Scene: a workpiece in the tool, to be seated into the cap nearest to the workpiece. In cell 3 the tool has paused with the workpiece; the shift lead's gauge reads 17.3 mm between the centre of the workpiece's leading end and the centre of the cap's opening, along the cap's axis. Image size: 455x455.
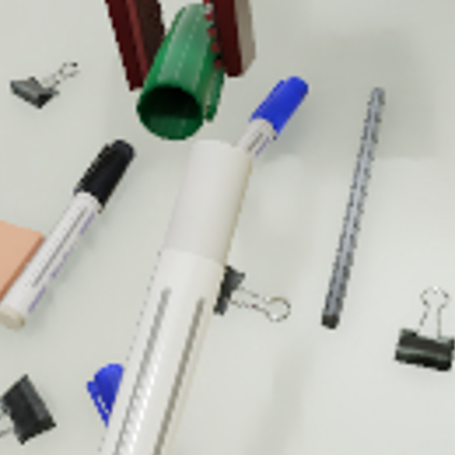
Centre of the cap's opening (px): (170, 112)
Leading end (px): (223, 152)
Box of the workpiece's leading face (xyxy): [192, 138, 254, 165]
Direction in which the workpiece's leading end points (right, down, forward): [0.29, -0.92, 0.28]
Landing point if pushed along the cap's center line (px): (232, 107)
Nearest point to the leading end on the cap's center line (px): (156, 156)

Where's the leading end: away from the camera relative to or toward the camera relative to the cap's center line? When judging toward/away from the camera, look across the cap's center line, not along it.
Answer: Toward

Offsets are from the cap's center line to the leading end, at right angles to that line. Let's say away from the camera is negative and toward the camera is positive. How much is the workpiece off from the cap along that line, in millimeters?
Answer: +5.8 mm

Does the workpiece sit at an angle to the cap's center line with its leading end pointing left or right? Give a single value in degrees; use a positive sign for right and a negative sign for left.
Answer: 1

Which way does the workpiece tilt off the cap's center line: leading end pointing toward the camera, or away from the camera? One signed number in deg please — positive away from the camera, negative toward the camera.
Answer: -34
